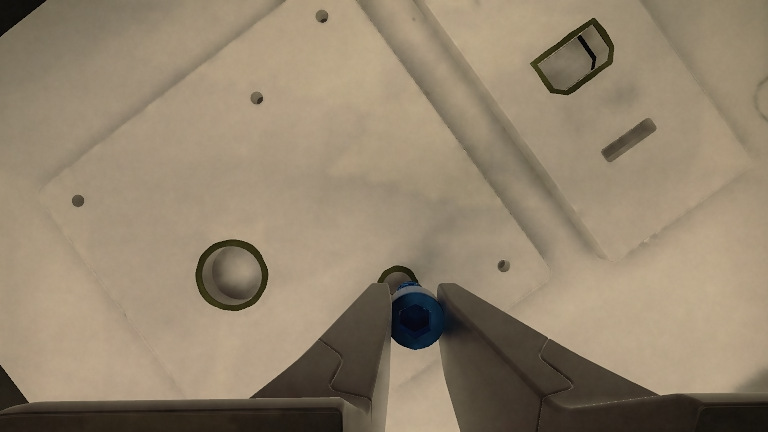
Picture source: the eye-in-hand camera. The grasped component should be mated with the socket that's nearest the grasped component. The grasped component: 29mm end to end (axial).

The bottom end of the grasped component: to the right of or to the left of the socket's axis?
Right
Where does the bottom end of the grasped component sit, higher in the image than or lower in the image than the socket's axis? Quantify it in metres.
Lower, 0.0010 m
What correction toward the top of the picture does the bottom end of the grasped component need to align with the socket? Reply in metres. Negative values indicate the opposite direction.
0.0010
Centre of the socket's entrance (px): (397, 286)
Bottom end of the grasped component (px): (410, 295)
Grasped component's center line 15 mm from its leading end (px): (412, 307)
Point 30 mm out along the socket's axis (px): (399, 312)
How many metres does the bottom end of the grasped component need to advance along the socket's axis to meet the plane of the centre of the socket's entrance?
Hard to tell when looking along the axis: about 0.0010 to 0.0150 m. A side view would settle it.
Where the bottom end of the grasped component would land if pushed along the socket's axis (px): (409, 290)
